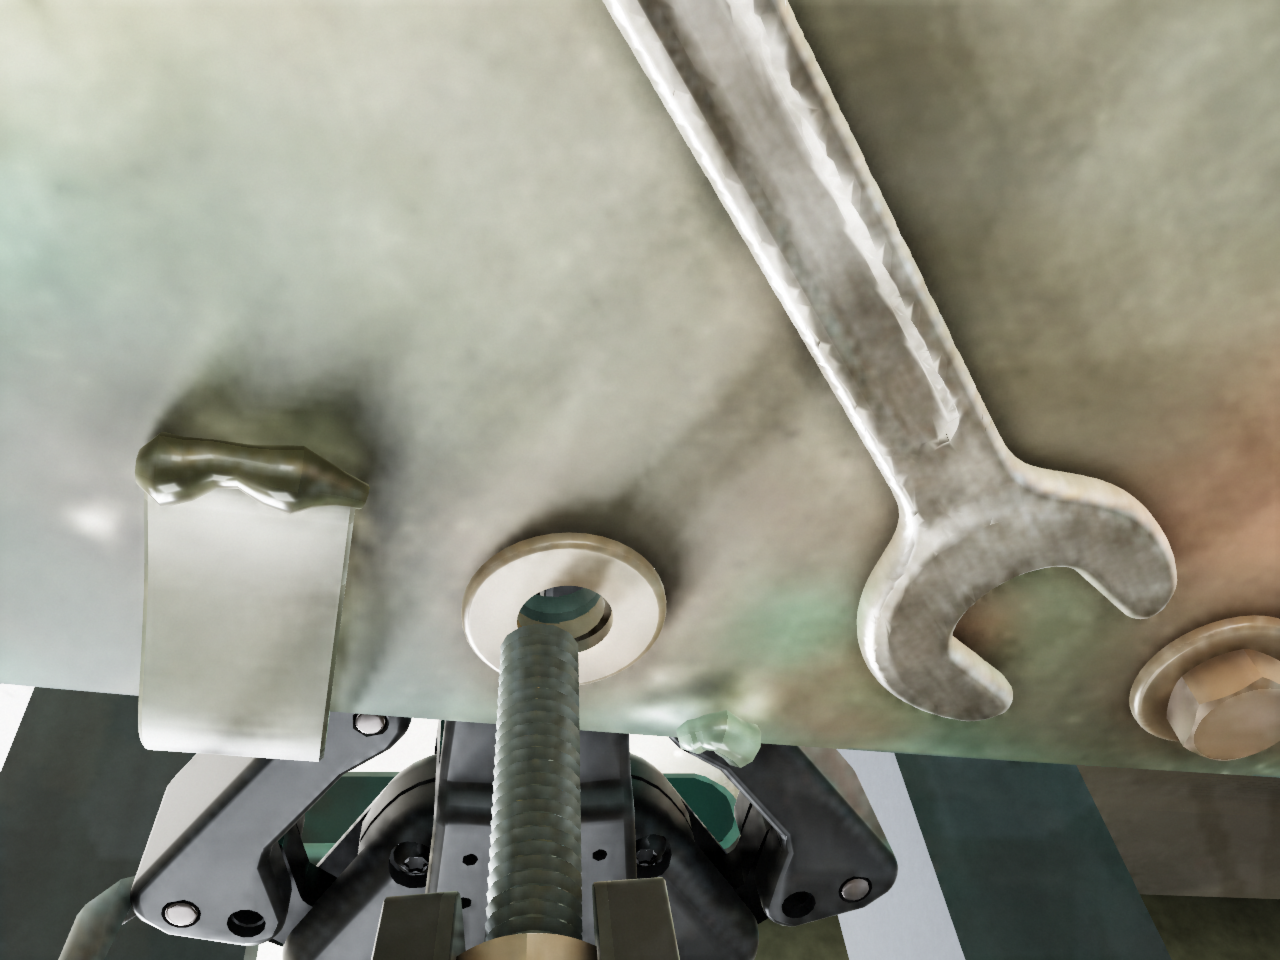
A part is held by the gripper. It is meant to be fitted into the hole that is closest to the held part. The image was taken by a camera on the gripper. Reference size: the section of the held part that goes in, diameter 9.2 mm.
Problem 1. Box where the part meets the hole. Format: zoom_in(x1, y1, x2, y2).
zoom_in(240, 490, 710, 960)
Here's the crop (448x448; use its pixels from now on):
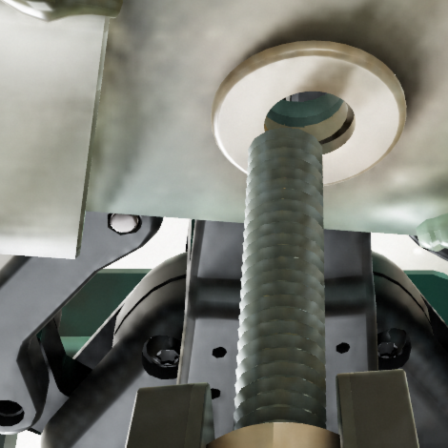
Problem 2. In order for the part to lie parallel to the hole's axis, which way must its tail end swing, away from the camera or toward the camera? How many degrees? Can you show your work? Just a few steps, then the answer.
Leading end at [285, 149]
30 mm back along its center line: [281, 367]
If it were straight, that would be at [296, 363]
The difference has a component of 3.1 px away from the camera
At about 5.78 px/mm, that's 3.1 / 5.78 = 0.5 mm
Its tail end leans asin(0.5 / 30) = 1° that way, so its leading end points toward the camera
Answer: toward, 1°
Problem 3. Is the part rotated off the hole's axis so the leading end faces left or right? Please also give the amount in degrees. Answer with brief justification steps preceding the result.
Leading end at [285, 149]
30 mm back along its center line: [281, 367]
If it were straight, that would be at [296, 363]
The difference has a component of 15.2 px left
At about 9.93 px/mm, that's 15.2 / 9.93 = 1.5 mm
Its tail end leans asin(1.5 / 30) = 3° that way, so its leading end points right
Answer: right, 3°
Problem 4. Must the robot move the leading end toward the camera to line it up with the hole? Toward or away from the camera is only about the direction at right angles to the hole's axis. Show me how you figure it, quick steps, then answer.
Leading end at [285, 149], hole at [310, 124]
Gap along the axis ≈ 1.5 mm
Pushed straight in, it lands at [285, 140]
Its miss has a component of 14.0 px away from the camera
Scale that way ≈ 5.81 px/mm
Offset = 14.0 / 5.81 = 2.4 mm
Answer: yes
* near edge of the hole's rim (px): [308, 90]
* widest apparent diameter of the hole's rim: 92 px
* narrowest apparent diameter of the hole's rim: 65 px
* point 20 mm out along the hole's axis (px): [319, 255]
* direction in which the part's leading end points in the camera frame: [-0.05, -0.63, 0.78]
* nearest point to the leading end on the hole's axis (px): [310, 133]
